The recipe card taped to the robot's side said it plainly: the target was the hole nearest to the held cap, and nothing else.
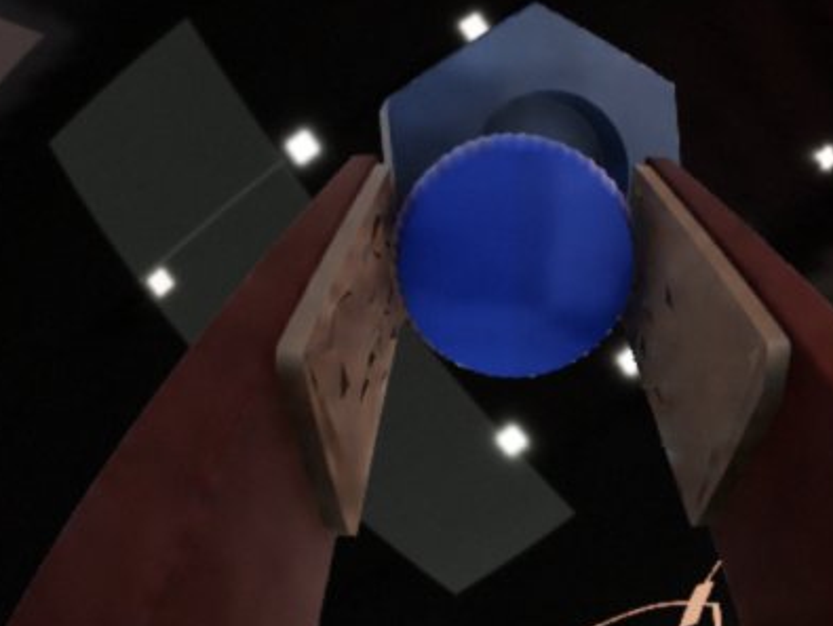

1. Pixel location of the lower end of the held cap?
(510, 239)
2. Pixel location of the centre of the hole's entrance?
(553, 176)
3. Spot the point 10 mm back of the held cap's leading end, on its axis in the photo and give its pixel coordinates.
(514, 257)
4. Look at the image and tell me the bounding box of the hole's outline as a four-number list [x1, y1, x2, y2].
[467, 89, 629, 261]
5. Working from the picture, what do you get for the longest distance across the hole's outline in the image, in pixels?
172
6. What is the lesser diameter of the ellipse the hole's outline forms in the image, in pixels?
161
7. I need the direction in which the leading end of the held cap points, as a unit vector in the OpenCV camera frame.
[-0.02, -0.20, 0.98]
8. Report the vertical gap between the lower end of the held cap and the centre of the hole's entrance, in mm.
17
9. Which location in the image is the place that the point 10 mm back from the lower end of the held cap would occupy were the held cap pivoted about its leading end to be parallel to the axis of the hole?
(532, 251)
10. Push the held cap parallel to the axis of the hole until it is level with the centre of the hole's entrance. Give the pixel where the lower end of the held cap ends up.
(482, 225)
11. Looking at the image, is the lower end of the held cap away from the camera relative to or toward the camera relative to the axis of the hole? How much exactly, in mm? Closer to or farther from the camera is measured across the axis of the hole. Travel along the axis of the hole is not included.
10 mm toward
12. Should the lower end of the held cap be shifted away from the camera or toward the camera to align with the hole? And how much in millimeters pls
10 mm away
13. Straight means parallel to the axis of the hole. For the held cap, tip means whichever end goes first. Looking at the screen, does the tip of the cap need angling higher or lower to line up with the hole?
Lower
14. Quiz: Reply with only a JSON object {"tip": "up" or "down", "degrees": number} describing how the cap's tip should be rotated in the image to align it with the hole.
{"tip": "down", "degrees": 7}
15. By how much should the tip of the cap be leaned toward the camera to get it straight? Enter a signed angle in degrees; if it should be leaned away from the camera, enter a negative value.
12°
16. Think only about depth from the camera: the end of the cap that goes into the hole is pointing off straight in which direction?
Away from the camera
